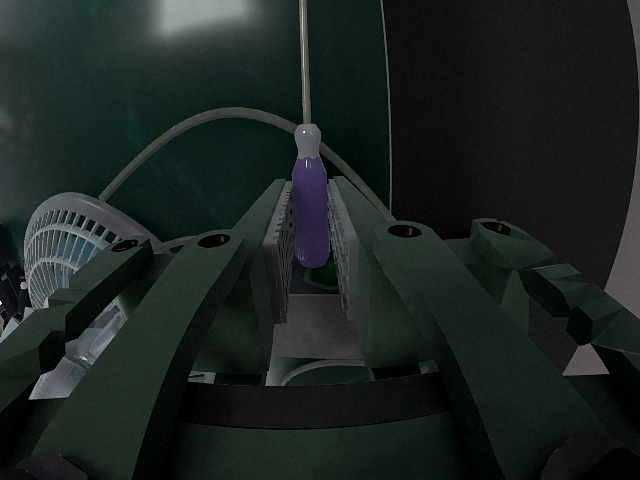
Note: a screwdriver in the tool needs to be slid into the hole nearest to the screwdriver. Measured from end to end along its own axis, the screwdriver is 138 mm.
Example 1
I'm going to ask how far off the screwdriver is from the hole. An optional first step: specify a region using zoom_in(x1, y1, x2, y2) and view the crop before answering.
zoom_in(220, 90, 440, 310)
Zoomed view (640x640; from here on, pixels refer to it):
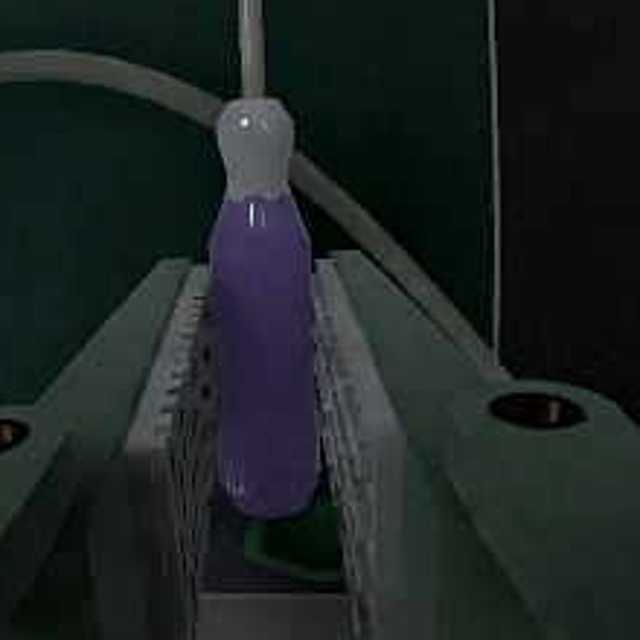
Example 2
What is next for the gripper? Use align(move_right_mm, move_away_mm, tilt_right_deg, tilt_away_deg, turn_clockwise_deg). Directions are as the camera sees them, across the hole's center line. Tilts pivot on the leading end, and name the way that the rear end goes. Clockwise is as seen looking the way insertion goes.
align(8.4, -8.5, -1, -6, 0)
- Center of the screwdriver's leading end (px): x=272, y=506
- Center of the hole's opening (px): x=328, y=533
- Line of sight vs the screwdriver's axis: 69°
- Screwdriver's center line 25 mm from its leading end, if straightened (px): x=262, y=353
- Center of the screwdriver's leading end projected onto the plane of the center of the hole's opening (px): x=272, y=510
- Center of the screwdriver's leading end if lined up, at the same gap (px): x=328, y=529
